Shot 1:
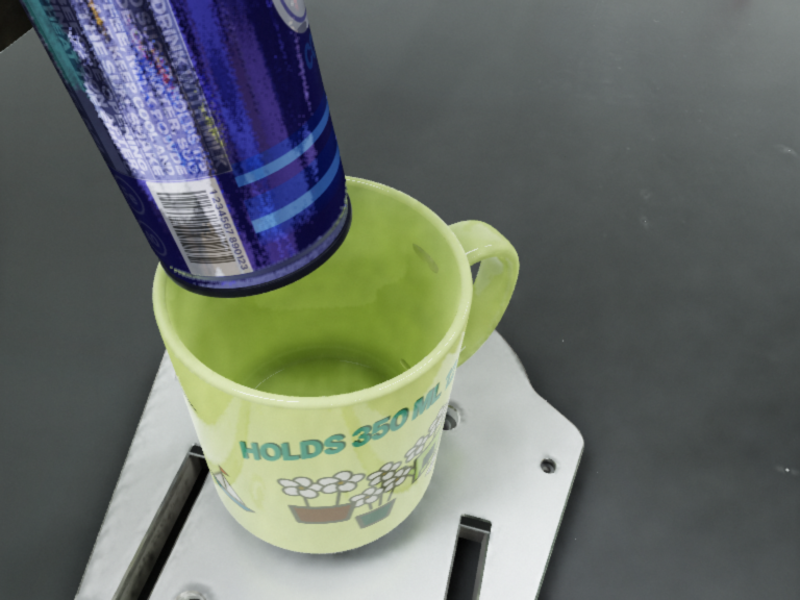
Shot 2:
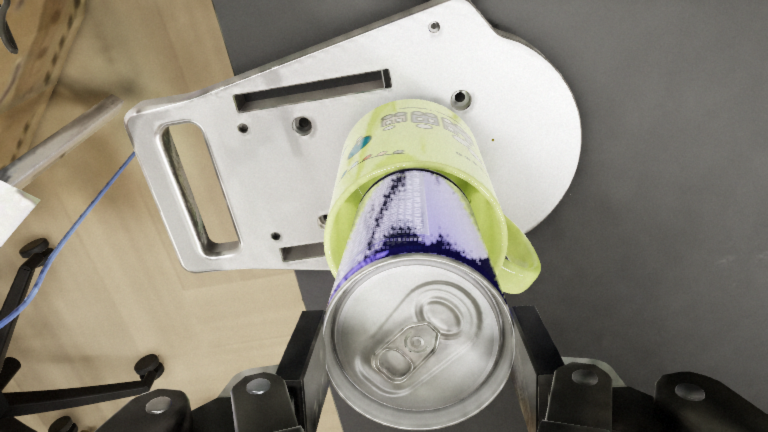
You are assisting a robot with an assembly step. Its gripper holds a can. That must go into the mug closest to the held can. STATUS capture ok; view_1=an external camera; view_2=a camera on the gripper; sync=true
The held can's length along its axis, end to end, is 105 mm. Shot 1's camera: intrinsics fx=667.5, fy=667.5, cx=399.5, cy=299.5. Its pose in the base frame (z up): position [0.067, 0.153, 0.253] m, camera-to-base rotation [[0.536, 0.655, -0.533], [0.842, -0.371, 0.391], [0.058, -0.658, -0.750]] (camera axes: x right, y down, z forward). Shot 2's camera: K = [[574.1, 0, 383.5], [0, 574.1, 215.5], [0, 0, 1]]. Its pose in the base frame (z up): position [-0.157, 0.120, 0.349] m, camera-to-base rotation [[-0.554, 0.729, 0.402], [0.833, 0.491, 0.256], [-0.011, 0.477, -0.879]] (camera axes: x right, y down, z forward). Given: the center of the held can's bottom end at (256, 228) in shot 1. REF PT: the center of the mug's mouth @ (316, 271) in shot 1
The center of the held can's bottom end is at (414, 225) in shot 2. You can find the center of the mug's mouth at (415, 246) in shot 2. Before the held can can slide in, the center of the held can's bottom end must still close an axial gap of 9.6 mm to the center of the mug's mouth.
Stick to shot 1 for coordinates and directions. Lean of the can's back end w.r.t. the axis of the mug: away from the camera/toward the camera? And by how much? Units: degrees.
away, 5°

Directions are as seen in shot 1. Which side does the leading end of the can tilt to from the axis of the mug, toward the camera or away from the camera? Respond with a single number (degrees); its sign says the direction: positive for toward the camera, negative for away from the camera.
5

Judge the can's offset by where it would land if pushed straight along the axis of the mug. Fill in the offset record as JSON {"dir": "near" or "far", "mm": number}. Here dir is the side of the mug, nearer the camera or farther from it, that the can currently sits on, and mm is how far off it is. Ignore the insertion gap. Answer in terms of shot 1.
{"dir": "far", "mm": 8.3}

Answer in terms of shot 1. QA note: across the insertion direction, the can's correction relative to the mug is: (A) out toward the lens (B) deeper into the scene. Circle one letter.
A

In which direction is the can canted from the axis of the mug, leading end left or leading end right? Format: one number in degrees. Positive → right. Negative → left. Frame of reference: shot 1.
10

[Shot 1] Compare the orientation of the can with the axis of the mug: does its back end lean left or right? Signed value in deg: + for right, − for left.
-10
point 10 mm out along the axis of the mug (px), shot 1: (315, 245)
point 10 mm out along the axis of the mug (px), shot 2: (416, 258)
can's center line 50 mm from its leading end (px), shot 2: (415, 269)
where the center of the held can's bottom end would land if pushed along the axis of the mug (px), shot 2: (413, 215)
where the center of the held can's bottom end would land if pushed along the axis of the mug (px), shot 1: (260, 254)

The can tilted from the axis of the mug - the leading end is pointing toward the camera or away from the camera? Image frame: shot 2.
away

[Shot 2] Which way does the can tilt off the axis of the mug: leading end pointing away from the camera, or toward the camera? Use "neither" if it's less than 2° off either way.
away
